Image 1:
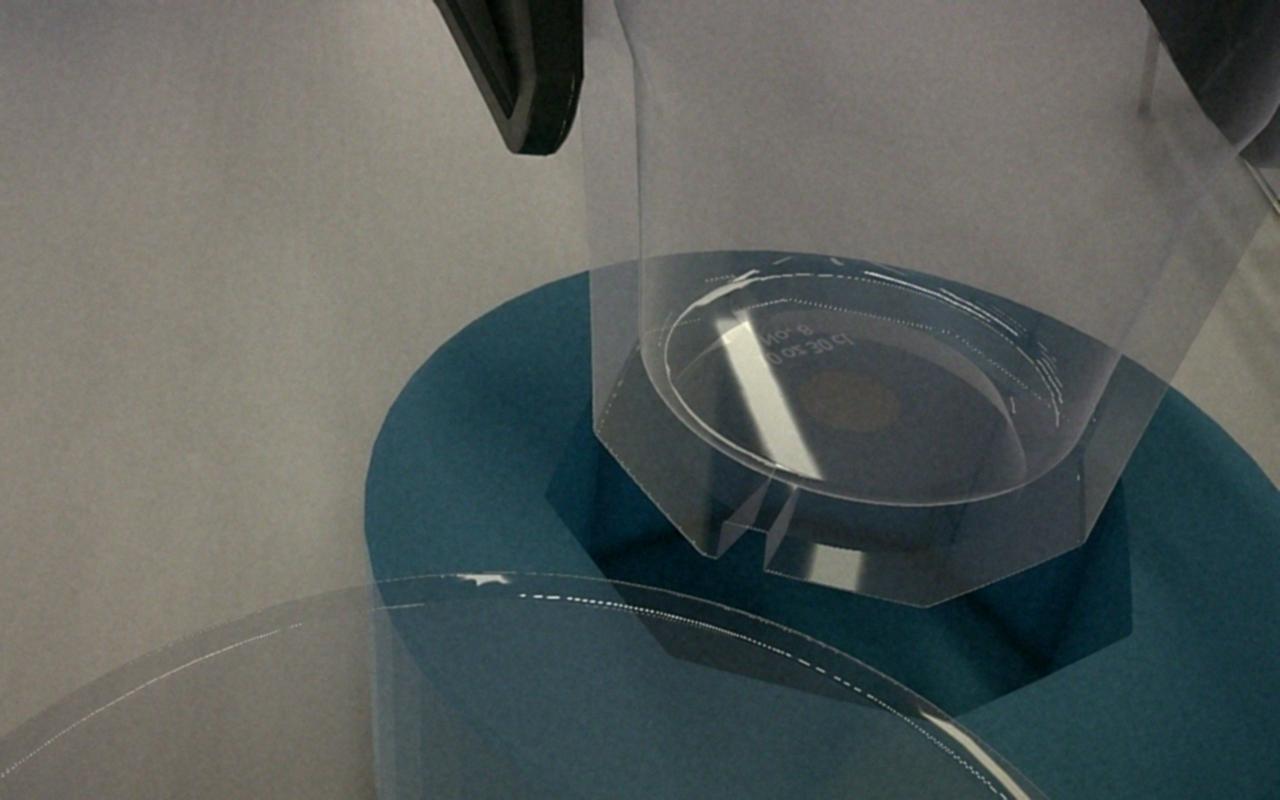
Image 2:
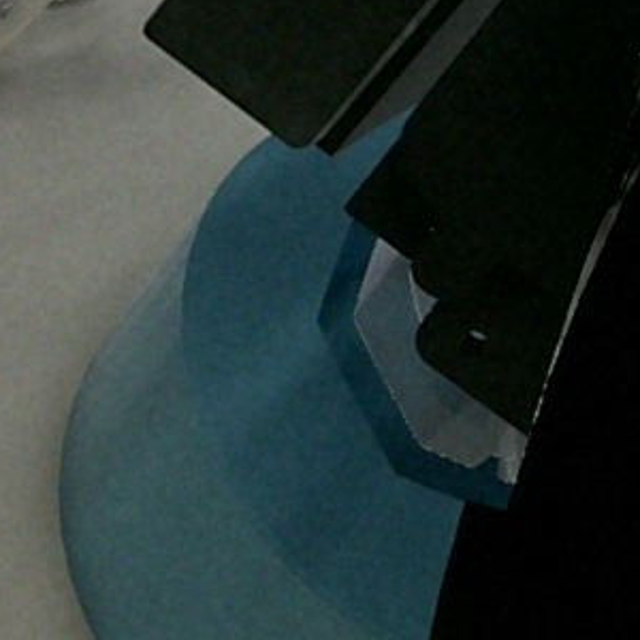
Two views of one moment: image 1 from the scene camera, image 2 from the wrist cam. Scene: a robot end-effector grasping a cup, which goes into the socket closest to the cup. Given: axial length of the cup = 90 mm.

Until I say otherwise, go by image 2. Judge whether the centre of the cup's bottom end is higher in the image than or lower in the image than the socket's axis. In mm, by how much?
lower, 0.5 mm
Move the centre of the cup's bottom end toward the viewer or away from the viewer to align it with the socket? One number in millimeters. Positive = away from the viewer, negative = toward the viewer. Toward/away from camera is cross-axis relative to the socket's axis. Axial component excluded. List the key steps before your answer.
Image 2: leading end at (508, 328), socket at (500, 333)
Image 1: leading end at (844, 431), socket at (844, 487)
Let g be the gap along the axis, d the offset away from image 2's camera, and s the offset downward in image 2
s ≈ 0.5 mm
In image 2 it looks 1.7 mm out along the axis: 0.73 g + 0.69 d = 1.7
In image 1 it looks 7.1 mm out along the axis: 0.78 g - 0.6 d - 0.18 s = 7.1
Solving: g = 6.1 mm, d = -4.0 mm
Answer: 4.0
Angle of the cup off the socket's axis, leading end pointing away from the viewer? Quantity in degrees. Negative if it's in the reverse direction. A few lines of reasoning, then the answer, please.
If it were straight, the cup would be seen about 47° from end-on
It's seen about 46° from end-on
Its rear end leans 47 - 46 = 1° toward the viewer, so its leading end points away from the viewer
Answer: 1
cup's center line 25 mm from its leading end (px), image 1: (882, 265)
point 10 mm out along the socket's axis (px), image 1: (858, 426)
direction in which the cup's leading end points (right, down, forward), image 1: [-0.10, 0.81, 0.58]
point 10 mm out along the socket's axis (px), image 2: (528, 306)
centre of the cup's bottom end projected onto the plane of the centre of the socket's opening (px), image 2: (491, 345)
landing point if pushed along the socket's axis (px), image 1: (836, 467)
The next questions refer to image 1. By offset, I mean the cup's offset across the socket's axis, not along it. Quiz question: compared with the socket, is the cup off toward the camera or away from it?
Away from it
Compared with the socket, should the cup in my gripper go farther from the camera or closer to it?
It should go closer to the camera.
